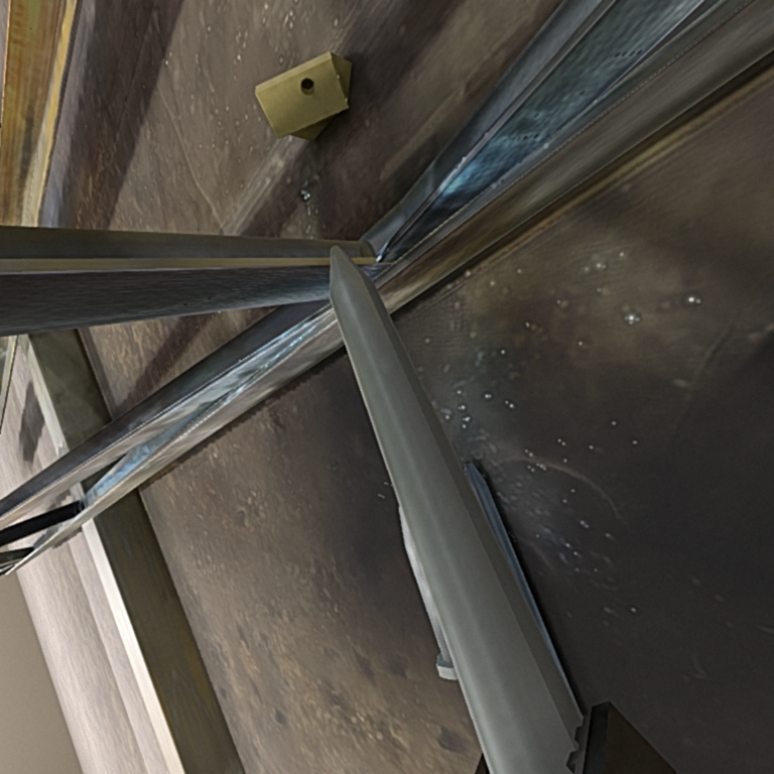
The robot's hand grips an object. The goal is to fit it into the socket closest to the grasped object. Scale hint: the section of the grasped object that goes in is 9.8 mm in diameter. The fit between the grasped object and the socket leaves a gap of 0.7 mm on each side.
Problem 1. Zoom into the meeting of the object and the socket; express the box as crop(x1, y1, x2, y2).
crop(180, 40, 520, 380)
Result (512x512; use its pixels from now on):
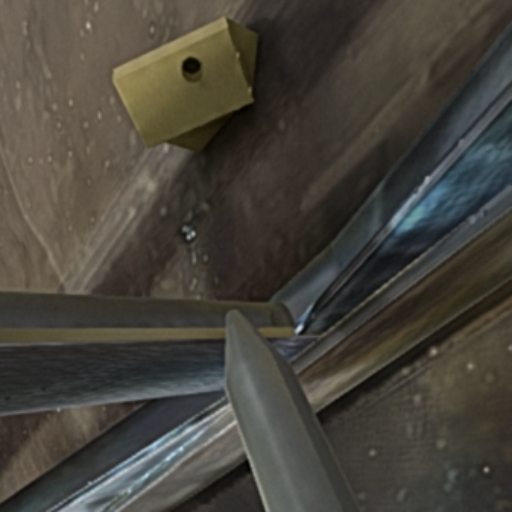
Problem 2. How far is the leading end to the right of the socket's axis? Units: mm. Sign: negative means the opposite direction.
0
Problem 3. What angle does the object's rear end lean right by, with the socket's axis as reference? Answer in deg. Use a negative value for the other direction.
7
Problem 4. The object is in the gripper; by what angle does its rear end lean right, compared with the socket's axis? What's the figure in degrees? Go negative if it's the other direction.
7
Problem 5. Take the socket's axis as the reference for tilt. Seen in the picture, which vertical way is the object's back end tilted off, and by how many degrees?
Up, 3°
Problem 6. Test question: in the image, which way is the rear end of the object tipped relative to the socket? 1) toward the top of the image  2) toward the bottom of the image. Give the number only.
1
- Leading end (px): [232, 315]
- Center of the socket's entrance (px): [192, 70]
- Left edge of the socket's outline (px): [181, 70]
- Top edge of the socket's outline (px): [190, 56]
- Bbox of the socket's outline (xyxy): [181, 56, 203, 82]
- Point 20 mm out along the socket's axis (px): [194, 83]
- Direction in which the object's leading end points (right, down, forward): [-0.29, -0.72, 0.64]
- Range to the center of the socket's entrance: 39.4 cm
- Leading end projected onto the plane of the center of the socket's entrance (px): [193, 70]
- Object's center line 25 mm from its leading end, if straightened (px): [241, 368]
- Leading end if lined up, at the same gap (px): [231, 314]
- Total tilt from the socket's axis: 7°
